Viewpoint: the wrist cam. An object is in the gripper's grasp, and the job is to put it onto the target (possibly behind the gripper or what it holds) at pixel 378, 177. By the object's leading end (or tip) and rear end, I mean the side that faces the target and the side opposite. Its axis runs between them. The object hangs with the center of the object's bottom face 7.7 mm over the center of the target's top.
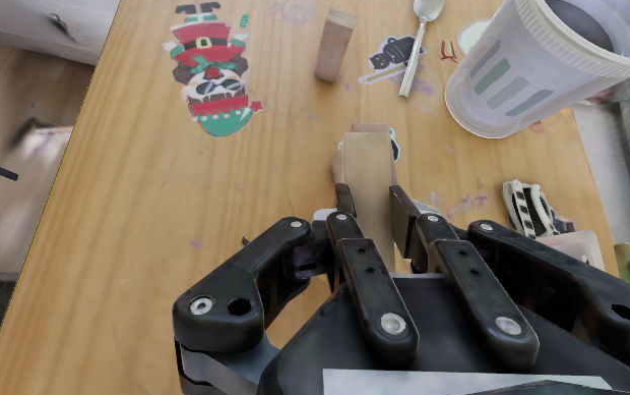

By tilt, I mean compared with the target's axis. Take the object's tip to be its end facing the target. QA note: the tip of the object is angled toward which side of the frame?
Right
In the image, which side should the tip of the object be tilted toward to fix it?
Left
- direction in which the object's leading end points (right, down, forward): [0.01, 0.26, 0.96]
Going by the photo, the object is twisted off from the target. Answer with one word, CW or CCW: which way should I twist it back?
CCW
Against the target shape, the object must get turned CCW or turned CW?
CCW
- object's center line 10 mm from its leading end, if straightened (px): [369, 200]
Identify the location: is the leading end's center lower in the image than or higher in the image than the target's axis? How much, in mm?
19 mm lower
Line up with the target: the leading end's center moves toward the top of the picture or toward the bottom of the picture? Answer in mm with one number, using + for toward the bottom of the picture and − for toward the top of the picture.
-19
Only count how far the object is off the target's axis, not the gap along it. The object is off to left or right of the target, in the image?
Left
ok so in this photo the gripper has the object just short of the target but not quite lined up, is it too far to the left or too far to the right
too far to the left
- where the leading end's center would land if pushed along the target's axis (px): [360, 207]
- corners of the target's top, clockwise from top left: [352, 122], [389, 122], [408, 239], [365, 241]
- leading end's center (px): [364, 204]
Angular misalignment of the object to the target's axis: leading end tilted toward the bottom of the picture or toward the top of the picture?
up
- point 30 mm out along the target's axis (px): [396, 159]
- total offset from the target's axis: 23 mm
